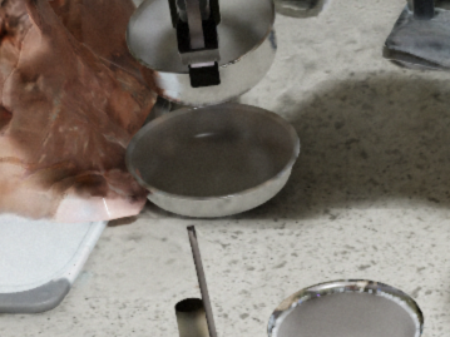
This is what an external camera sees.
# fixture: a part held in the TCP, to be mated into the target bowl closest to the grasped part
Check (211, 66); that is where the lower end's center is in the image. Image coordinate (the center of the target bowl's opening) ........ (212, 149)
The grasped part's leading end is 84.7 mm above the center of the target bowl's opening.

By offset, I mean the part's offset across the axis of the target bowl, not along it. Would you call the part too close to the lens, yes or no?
Yes
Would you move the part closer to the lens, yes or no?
No
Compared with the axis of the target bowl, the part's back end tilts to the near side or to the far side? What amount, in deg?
near side, 8 degrees
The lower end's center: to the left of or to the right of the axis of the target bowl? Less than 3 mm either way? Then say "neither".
right
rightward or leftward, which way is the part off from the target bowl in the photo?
rightward
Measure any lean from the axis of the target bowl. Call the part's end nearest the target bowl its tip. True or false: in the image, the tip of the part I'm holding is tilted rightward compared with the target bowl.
True
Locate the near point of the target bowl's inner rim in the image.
(216, 195)
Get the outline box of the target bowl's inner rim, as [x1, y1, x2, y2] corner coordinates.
[129, 104, 295, 195]
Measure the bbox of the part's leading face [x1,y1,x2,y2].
[151, 25, 272, 107]
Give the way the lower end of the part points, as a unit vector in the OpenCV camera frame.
[0.17, 0.70, 0.69]
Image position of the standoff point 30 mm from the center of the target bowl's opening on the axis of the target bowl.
(208, 115)
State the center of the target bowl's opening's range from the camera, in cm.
214.2 cm
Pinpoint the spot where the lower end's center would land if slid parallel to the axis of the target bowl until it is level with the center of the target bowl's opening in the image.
(221, 161)
